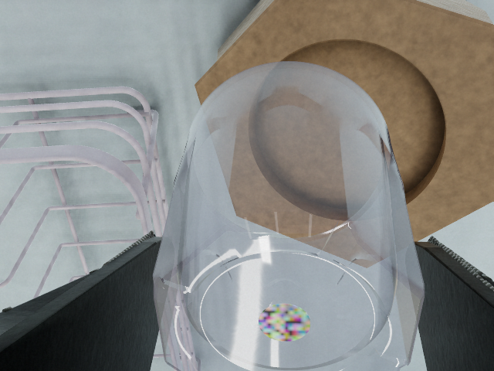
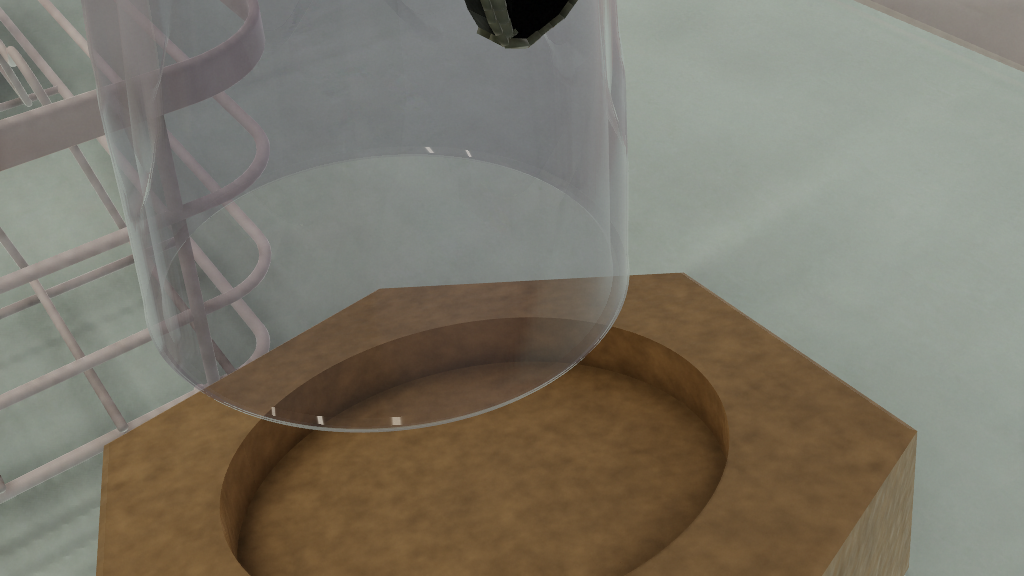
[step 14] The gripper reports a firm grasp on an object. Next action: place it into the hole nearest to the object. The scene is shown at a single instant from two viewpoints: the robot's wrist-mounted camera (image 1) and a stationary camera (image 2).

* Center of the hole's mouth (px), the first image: (340, 138)
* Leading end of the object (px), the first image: (287, 160)
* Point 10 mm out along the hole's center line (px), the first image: (337, 147)
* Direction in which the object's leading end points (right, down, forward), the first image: [0.08, -0.50, 0.86]
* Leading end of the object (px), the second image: (392, 268)
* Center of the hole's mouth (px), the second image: (472, 436)
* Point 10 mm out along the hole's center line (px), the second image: (463, 386)
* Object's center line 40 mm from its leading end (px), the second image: (370, 47)
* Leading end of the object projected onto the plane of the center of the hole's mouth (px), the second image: (420, 398)
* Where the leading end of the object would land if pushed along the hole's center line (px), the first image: (301, 134)
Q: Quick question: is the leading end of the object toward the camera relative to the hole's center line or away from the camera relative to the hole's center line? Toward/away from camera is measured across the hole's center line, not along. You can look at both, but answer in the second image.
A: Away
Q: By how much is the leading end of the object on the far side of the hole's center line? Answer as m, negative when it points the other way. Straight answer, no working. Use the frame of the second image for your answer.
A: +0.016
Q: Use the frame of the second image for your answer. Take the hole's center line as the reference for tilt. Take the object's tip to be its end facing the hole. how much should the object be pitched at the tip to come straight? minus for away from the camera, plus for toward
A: +12.1°
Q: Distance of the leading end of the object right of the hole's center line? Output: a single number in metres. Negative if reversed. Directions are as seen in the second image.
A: -0.008
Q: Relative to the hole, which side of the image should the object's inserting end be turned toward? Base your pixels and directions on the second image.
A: Right
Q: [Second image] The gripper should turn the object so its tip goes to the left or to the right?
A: So the tip goes to the right.
